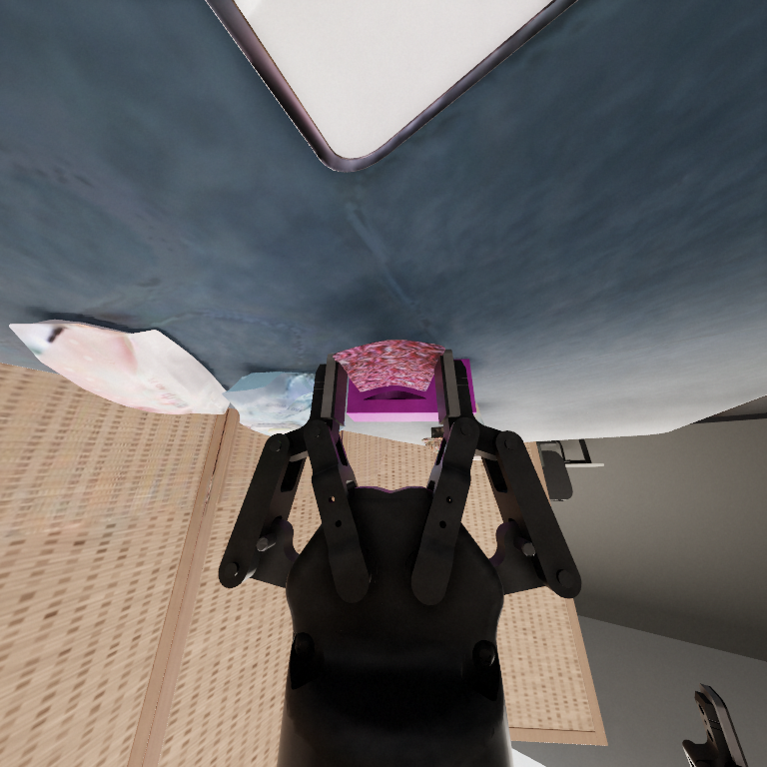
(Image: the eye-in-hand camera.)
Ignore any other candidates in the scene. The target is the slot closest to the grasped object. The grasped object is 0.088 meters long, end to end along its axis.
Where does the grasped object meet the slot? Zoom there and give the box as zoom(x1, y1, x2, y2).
zoom(320, 300, 460, 440)
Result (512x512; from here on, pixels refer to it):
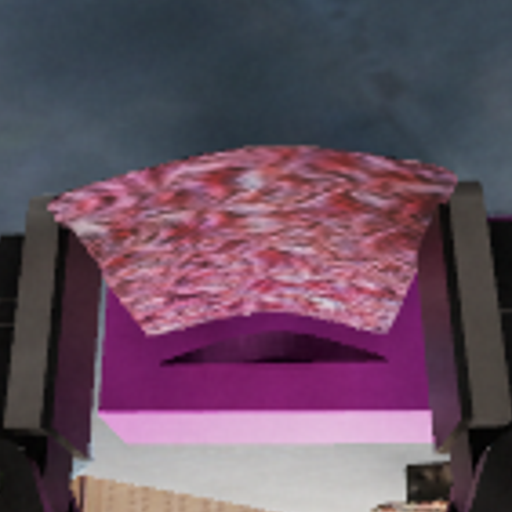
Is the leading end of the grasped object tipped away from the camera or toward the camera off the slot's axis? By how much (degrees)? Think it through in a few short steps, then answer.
Leading end at (267, 323)
50 mm back along its center line: (258, 256)
If it were straight, that would be at (254, 227)
The difference has a component of 27.7 px toward the camera
At about 5.06 px/mm, that's 27.7 / 5.06 = 5.5 mm
Its rear end leans asin(5.5 / 50) = 6° that way, so its leading end points away from the camera
=> away, 6°
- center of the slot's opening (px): (271, 347)
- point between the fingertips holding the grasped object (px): (254, 232)
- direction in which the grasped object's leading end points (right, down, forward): [0.07, 0.26, 0.96]
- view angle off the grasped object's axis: 14°
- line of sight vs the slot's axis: 19°
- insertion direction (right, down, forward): [0.08, 0.36, 0.93]
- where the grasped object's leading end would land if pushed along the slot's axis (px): (270, 348)
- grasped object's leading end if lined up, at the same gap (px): (268, 322)
